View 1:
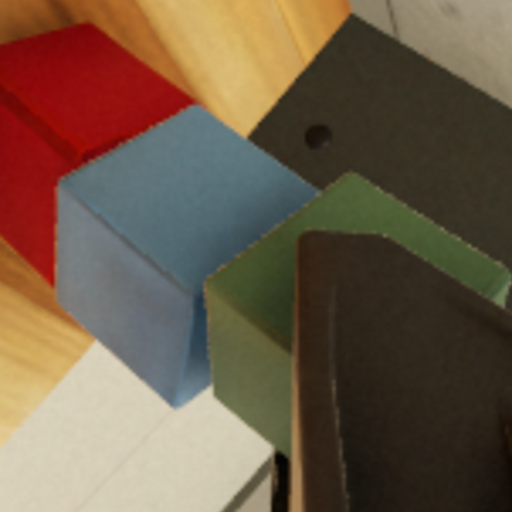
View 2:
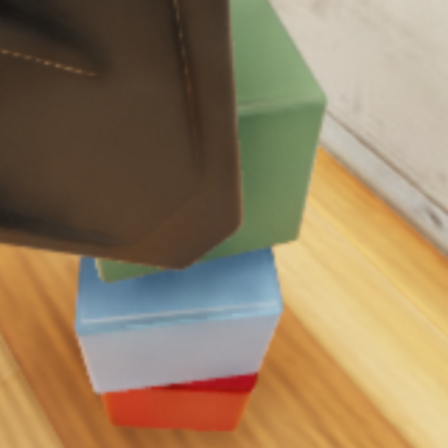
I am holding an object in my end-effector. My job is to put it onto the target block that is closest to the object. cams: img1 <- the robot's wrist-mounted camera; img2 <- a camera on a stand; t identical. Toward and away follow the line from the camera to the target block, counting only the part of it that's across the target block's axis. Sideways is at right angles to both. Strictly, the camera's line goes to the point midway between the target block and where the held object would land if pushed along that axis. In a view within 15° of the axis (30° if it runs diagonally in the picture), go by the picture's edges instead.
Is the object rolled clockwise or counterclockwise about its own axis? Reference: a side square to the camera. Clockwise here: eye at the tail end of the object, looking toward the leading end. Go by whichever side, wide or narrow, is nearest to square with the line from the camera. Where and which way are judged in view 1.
clockwise
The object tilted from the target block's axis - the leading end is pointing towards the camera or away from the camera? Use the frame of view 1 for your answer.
away
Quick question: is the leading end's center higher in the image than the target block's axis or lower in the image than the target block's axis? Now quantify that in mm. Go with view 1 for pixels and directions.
higher, 5 mm
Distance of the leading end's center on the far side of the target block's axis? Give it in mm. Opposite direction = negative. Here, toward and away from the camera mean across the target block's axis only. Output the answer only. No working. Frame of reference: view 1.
-4
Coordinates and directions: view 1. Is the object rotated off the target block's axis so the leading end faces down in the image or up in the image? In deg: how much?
0°
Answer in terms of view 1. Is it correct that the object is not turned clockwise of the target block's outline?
Yes
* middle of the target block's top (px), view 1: (254, 309)
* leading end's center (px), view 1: (278, 285)
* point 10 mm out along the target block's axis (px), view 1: (305, 349)
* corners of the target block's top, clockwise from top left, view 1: (196, 297), (335, 197), (301, 318), (175, 415)
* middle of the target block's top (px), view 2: (177, 227)
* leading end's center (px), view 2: (186, 187)
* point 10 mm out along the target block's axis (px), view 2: (179, 190)
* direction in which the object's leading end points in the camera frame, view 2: [-0.06, 0.74, 0.67]
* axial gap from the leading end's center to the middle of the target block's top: 2 mm
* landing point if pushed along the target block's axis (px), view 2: (185, 194)
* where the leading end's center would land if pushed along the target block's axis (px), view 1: (268, 278)
